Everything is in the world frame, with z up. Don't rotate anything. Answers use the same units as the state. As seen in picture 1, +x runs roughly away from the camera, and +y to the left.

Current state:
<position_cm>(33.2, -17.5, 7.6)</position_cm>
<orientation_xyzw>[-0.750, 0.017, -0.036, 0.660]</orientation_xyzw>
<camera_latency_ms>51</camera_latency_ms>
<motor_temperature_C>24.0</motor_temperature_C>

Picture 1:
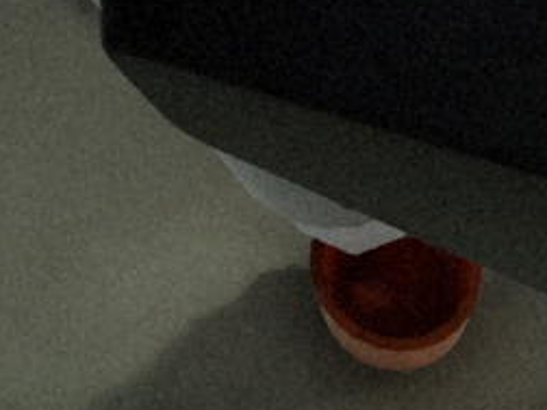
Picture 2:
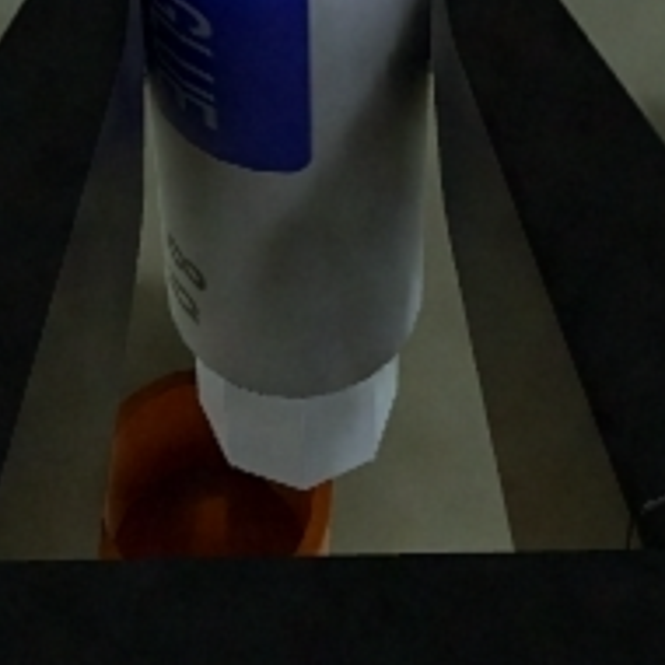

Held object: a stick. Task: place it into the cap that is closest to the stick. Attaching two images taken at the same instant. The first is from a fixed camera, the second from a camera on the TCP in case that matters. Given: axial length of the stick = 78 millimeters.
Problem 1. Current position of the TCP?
(33.2, -17.5, 7.6)
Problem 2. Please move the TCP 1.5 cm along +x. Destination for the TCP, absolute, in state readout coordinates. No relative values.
(34.7, -17.5, 7.6)
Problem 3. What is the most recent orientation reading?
[-0.750, 0.017, -0.036, 0.660]
